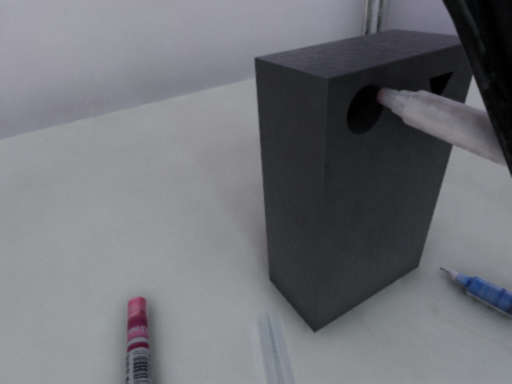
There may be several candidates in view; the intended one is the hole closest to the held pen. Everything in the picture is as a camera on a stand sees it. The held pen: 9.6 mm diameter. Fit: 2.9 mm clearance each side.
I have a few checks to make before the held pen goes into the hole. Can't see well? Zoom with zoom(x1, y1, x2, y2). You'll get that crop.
zoom(302, 0, 512, 210)
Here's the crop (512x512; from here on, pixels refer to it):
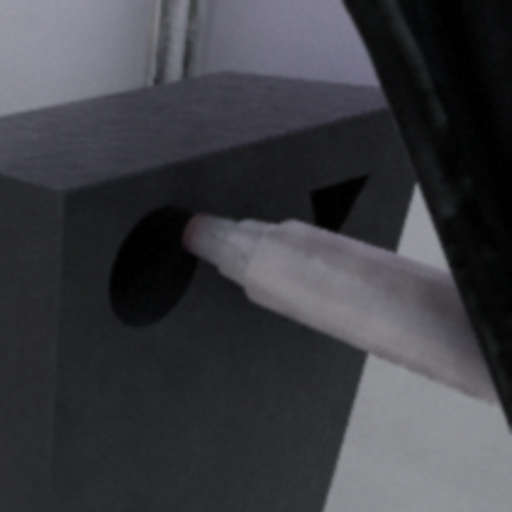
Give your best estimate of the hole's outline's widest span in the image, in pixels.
131 px
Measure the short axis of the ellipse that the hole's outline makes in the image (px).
78 px
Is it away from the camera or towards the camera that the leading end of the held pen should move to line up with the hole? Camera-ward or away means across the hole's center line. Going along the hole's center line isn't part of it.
towards
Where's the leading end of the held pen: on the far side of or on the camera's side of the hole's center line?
far side
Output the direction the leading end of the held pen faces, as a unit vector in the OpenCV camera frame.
[-0.49, -0.50, 0.71]
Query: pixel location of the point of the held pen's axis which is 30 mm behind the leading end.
[423, 319]
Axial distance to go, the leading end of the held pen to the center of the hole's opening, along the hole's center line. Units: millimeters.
1.0 mm
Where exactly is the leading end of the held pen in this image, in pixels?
[189, 229]
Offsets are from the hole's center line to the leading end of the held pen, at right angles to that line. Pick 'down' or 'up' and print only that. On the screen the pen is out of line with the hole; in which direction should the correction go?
down
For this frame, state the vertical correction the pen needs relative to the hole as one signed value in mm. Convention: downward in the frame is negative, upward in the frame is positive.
-5.6 mm
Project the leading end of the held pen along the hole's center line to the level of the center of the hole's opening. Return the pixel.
[183, 227]
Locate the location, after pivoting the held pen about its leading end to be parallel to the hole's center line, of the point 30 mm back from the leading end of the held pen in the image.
[434, 301]
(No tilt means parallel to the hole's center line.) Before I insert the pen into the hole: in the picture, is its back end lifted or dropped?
Dropped
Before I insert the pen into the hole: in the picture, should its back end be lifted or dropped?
Lifted
